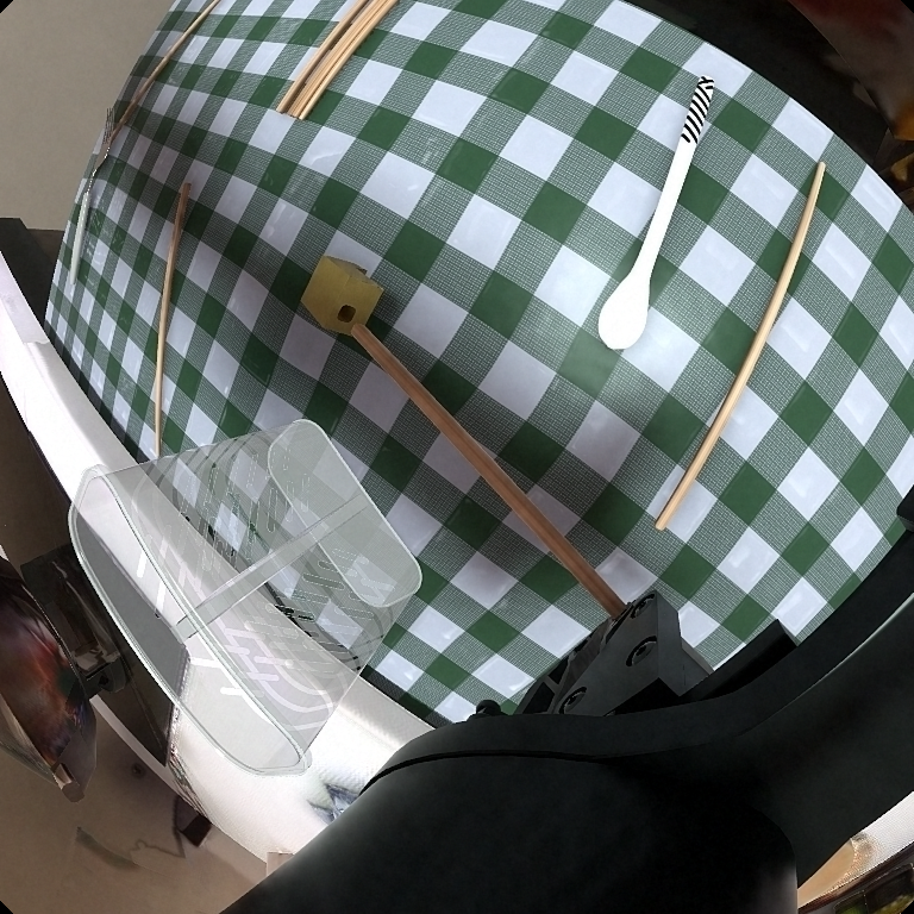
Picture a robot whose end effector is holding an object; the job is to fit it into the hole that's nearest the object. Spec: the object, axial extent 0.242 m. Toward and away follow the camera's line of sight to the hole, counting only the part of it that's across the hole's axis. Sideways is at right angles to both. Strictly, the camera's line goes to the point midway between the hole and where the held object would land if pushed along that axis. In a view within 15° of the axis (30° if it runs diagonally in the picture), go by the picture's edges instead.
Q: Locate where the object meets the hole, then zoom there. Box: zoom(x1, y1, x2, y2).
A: zoom(300, 260, 420, 380)
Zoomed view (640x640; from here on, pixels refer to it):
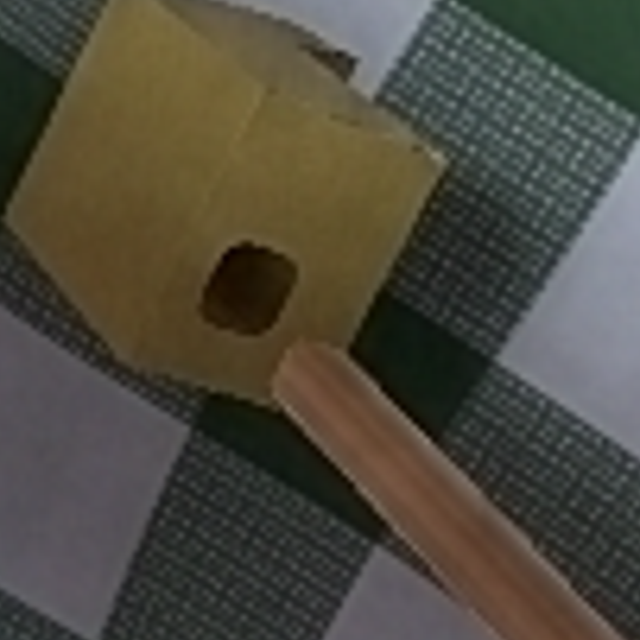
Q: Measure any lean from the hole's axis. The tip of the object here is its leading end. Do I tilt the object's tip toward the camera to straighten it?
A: No.
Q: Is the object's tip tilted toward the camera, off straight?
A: Yes.
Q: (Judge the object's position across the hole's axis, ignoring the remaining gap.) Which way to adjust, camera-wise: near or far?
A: Far.
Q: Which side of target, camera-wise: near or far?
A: Near.
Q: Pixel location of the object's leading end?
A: (301, 366)
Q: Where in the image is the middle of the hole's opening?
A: (248, 289)
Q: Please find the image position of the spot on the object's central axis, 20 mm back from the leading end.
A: (424, 496)
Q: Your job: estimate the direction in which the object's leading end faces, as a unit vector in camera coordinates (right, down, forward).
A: [-0.63, -0.69, 0.36]
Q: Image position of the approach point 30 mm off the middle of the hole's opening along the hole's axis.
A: (383, 425)
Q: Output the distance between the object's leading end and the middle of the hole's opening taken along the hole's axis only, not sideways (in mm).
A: 20.8
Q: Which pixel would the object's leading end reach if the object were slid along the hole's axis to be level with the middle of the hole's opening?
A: (213, 275)
